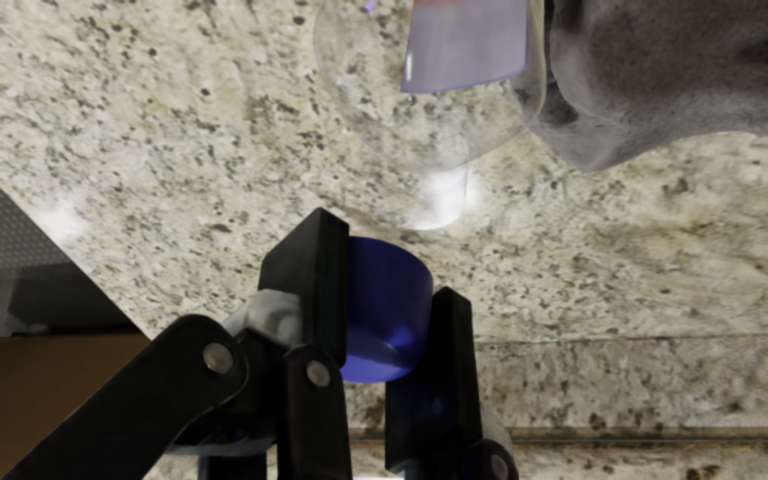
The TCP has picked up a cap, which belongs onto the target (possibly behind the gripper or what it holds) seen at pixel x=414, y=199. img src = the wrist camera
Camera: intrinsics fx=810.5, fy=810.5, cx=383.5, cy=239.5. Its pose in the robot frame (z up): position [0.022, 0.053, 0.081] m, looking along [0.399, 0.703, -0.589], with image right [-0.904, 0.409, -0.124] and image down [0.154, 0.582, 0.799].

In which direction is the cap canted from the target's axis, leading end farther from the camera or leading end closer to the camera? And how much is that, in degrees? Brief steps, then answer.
Leading end at [363, 277]
20 mm back along its center line: [349, 356]
If it were straight, that would be at [350, 356]
The difference has a component of 0.1 px farther from the camera
At about 2.26 px/mm, that's 0.1 / 2.26 = 0.0 mm
Its back end leans asin(0.0 / 20) = 0° that way
=> 0°
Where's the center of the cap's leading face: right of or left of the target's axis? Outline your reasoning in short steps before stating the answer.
Leading end at [363, 277], target at [414, 199]
Gap along the axis ≈ 29.6 mm
Pushed straight on, it lands at [380, 176]
Its miss has a component of 36.7 px left
Scale that way ≈ 4.04 px/mm
Offset = 36.7 / 4.04 = 9.1 mm
=> left
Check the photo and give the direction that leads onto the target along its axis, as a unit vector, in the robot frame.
[0.00, 0.00, -1.00]
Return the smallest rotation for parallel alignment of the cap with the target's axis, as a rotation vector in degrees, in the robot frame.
[0, -1, 0]
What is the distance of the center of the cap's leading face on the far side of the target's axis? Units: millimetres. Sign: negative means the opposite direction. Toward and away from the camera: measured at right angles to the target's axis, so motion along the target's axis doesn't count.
-6.6
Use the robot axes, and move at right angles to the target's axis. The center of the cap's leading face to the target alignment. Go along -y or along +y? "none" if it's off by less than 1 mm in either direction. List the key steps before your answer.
Move right ≈ 9.1 mm, along [-0.87, 0.49, 0.00]
Move farther from the camera ≈ 6.6 mm, along [0.49, 0.87, 0.00]
y: 9.1 × 0.49 + 6.6 × 0.87 = 10.2 mm
=> +y
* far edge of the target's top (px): [409, 229]
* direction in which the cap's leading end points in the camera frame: [0.14, -0.80, 0.59]
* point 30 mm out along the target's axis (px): [401, 300]
